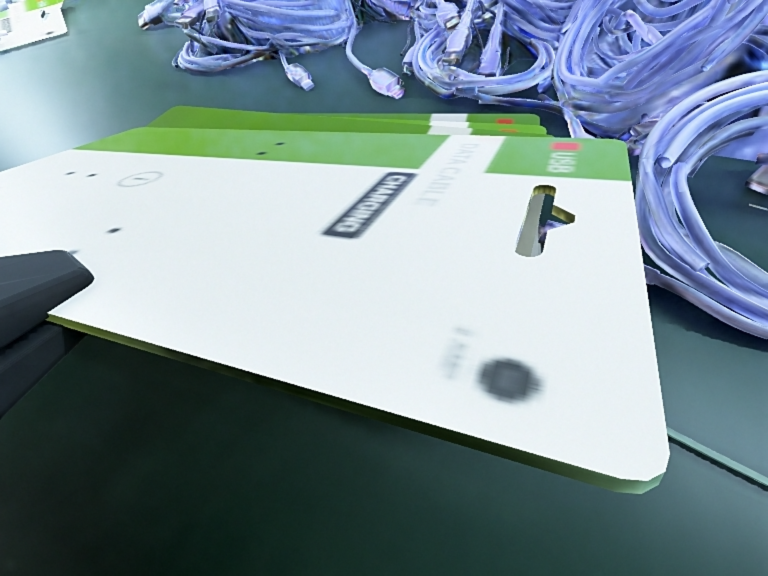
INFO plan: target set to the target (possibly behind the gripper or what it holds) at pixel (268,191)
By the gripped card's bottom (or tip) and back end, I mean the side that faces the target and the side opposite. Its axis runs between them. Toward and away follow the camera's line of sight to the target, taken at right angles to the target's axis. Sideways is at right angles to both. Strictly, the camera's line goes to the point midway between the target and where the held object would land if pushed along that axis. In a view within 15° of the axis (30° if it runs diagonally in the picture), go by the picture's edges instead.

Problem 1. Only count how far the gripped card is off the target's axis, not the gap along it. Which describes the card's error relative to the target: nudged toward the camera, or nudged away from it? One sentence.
It's nudged toward the camera.
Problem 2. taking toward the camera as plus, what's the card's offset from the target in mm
+27.1 mm
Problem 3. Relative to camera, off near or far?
Near
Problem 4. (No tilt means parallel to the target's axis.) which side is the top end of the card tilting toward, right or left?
right
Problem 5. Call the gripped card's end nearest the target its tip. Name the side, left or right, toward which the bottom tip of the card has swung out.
left
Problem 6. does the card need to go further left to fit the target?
no
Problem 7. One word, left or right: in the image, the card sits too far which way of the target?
left
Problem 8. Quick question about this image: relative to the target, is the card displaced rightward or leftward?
It's displaced leftward.
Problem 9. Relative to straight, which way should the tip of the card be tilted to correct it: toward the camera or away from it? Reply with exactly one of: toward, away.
away
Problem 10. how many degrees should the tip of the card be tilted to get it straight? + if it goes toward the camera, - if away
-11°
